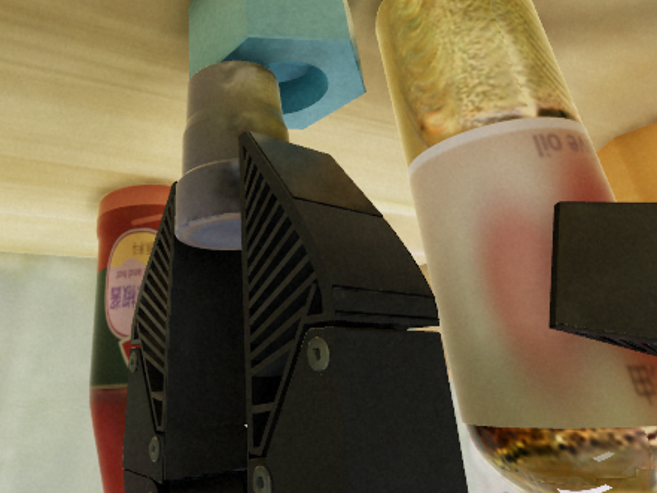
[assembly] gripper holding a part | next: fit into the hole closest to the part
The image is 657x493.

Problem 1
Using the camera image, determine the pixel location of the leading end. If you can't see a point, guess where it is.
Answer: [232, 87]

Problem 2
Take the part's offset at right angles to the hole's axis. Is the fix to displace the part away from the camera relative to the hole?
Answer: Yes

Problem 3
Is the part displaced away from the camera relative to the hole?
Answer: No

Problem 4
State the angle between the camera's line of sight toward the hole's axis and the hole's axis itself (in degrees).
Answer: 56.6 degrees

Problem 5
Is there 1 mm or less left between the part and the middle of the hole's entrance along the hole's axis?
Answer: Yes

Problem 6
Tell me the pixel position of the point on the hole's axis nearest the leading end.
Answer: [280, 92]

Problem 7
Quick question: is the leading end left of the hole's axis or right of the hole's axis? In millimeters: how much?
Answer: Left, 14.0 mm

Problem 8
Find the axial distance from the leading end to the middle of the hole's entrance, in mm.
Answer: 0.7 mm

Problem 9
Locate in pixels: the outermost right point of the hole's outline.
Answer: [328, 86]

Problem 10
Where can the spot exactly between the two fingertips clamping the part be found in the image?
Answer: [246, 169]

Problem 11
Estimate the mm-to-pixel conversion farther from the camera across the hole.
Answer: 1.9

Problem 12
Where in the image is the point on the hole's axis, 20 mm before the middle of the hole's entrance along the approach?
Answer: [286, 150]

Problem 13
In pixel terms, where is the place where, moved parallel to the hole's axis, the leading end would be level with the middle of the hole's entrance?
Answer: [232, 85]

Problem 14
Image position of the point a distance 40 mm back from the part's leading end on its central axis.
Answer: [240, 219]

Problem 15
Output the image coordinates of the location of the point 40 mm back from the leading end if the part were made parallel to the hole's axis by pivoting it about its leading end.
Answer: [239, 218]

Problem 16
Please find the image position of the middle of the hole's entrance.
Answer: [280, 90]

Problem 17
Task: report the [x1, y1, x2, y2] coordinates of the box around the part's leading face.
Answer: [186, 59, 278, 110]

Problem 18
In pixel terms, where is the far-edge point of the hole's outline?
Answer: [280, 115]
